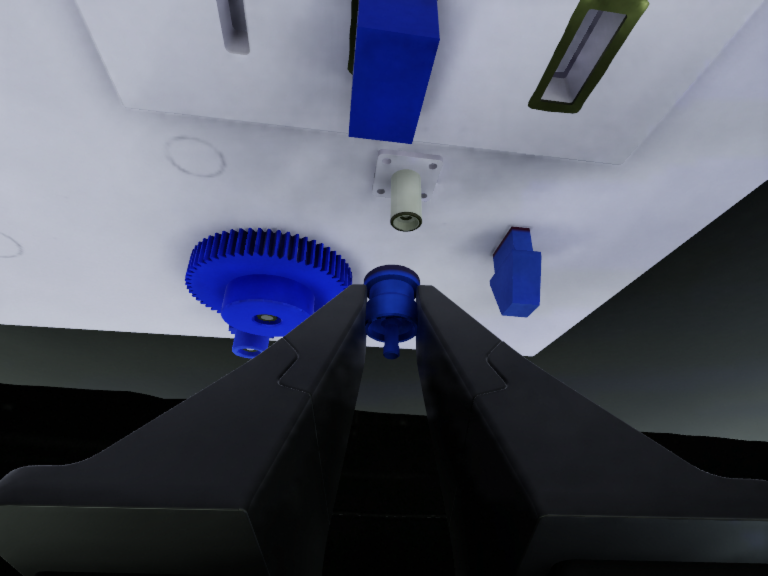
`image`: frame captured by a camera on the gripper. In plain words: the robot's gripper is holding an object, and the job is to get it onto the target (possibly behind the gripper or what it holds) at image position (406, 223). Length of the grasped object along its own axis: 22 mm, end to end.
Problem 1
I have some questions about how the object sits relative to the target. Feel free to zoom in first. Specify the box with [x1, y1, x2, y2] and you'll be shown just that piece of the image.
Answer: [300, 170, 510, 380]
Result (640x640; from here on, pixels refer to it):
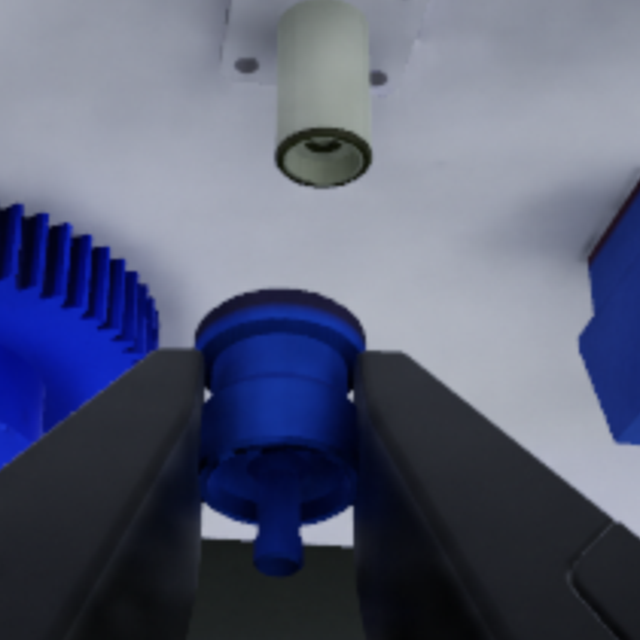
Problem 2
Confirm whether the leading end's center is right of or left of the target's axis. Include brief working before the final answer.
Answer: Leading end at [280, 337], target at [323, 162]
Gap along the axis ≈ 14.4 mm
Pushed straight on, it lands at [280, 198]
Its miss has a component of 42.9 px left
Scale that way ≈ 11.28 px/mm
Offset = 42.9 / 11.28 = 3.8 mm
=> left
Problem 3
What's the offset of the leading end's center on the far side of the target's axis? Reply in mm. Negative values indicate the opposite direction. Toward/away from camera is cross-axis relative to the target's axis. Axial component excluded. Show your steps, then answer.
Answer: Leading end at [280, 337], target at [323, 162]
Gap along the axis ≈ 14.4 mm
Pushed straight on, it lands at [280, 198]
Its miss has a component of 35.7 px away from the camera
Scale that way ≈ 6.55 px/mm
Offset = 35.7 / 6.55 = 5.5 mm
=> 5.5
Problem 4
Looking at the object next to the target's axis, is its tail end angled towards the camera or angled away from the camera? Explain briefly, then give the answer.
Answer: Leading end at [280, 337]
20 mm back along its center line: [278, 541]
If it were straight, that would be at [278, 560]
The difference has a component of 15.4 px towards the camera
At about 4.38 px/mm, that's 15.4 / 4.38 = 3.5 mm
Its tail end leans asin(3.5 / 20) = 10° that way, so its leading end points away from the camera
=> towards
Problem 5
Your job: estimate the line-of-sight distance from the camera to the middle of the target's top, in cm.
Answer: 12.0 cm
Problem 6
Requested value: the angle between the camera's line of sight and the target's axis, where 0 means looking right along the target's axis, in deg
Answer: 54
